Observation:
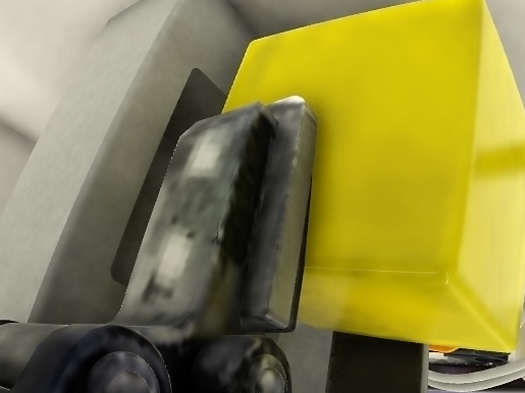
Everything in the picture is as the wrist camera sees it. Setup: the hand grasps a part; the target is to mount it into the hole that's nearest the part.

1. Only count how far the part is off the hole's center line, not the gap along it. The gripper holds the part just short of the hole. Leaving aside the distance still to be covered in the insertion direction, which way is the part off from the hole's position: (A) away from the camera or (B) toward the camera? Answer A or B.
A

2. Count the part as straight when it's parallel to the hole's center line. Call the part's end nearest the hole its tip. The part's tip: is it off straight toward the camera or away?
Away, by 2.1°.

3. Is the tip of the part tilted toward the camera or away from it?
away

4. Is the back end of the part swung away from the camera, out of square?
No

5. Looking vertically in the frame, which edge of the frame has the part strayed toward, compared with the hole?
The top edge

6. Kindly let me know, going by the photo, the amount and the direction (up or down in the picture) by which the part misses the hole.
Up, 4.4 mm

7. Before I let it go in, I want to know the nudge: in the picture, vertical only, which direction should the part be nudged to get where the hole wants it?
Down

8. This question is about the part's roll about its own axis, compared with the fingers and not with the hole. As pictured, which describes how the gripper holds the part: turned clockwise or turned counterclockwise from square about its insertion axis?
It's held turned counterclockwise from square.

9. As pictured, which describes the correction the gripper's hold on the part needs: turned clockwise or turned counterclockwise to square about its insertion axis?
It needs to be turned clockwise.

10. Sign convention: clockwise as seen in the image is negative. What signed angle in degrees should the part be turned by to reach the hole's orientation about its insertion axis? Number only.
-3.6

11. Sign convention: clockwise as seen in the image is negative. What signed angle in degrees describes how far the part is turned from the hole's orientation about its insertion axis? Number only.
3.6

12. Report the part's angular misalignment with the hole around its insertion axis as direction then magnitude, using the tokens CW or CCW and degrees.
CCW 3.6

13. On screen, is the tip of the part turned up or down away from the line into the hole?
up
